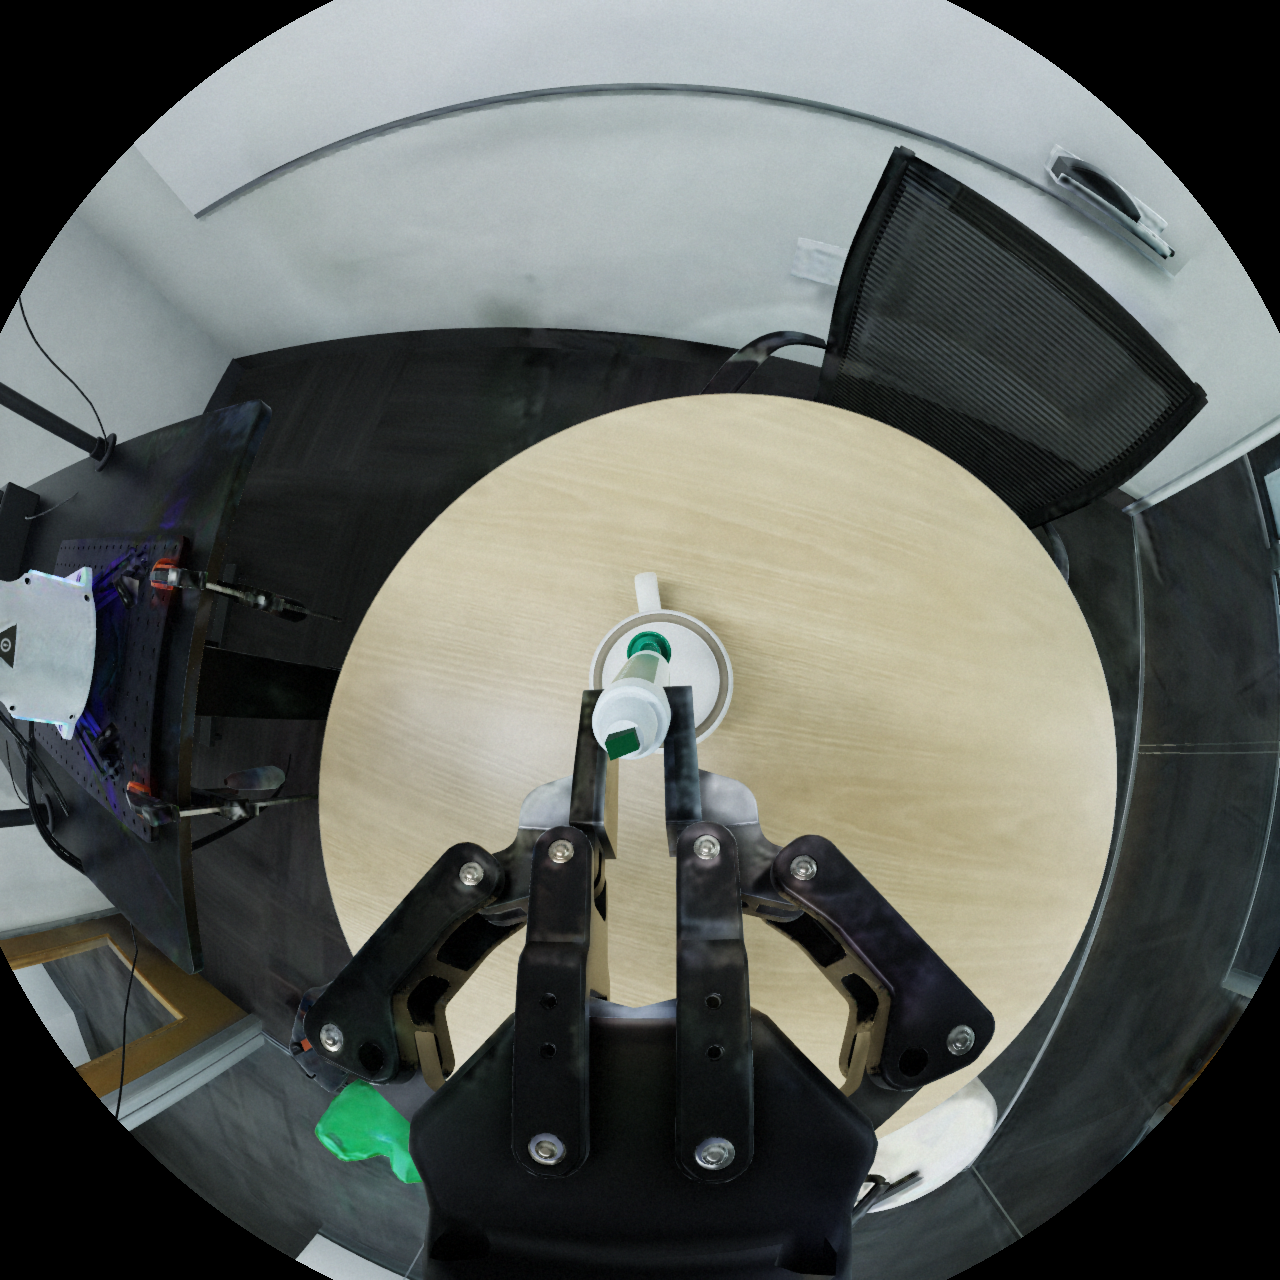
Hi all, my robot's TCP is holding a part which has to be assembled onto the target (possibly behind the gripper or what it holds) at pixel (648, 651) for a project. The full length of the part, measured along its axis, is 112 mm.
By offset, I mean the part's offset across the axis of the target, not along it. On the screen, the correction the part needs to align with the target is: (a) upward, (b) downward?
(a) upward
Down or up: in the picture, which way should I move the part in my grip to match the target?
up
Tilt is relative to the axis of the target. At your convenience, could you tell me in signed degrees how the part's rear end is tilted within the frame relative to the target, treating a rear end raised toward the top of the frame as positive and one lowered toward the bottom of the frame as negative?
-12°
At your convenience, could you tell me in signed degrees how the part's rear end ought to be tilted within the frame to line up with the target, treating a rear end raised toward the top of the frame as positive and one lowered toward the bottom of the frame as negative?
+12°
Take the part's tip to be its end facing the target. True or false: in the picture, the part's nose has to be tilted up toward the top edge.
False
